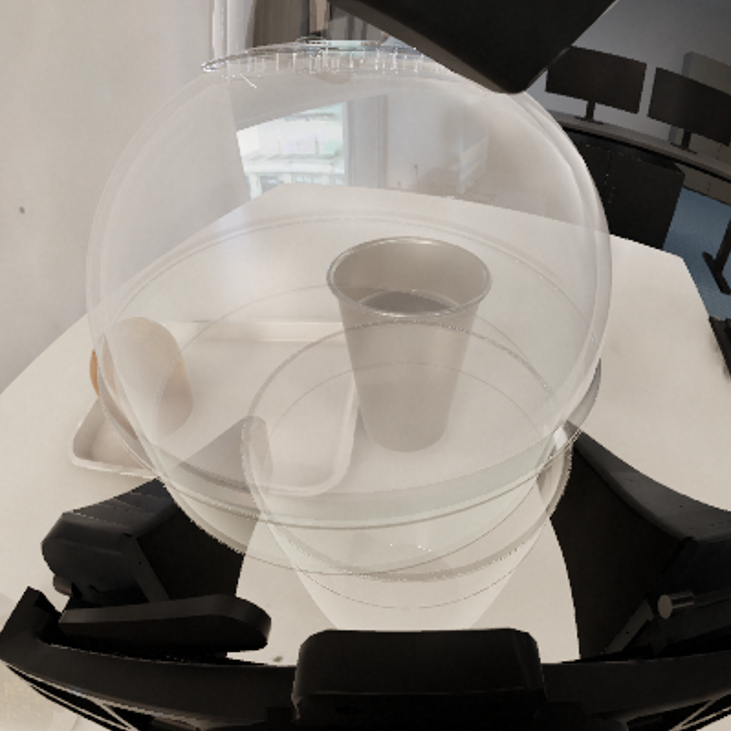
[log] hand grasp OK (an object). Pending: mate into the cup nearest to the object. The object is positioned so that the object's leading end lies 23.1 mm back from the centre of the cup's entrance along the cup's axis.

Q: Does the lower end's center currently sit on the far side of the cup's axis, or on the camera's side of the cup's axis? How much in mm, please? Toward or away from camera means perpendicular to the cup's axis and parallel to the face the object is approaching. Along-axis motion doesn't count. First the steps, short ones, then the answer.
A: Lower end at (349, 380), cup at (407, 418)
Gap along the axis ≈ 23.1 mm
Pushed straight in, it lands at (357, 450)
Its miss has a component of 29.7 px towards the camera
Scale that way ≈ 3.14 px/mm
Offset = 29.7 / 3.14 = 9.5 mm
Answer: camera's side, 9.5 mm

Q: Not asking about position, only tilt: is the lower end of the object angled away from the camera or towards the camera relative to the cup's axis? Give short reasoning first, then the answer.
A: If it were straight, the object would be seen about 47° from end-on
It's seen about 49° from end-on
Its tail end leans 49 - 47 = 2° away from the camera, so its lower end points towards the camera
Answer: towards

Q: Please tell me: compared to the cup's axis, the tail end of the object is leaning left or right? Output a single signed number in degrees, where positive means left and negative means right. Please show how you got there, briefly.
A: Lower end at (349, 380)
50 mm back along its center line: (353, 111)
If it were straight, that would be at (328, 113)
The difference has a component of 23.6 px right
At about 7.26 px/mm, that's 23.6 / 7.26 = 3.3 mm
Its tail end leans asin(3.3 / 50) = 4° that way, so its lower end points left
Answer: -4

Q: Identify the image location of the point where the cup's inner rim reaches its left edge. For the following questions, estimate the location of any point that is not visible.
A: (249, 423)

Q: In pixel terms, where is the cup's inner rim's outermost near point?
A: (421, 574)

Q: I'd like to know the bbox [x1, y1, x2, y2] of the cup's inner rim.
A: [247, 323, 564, 574]

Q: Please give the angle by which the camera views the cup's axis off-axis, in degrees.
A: 41°

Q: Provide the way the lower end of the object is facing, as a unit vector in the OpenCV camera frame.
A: [-0.08, 0.73, 0.68]
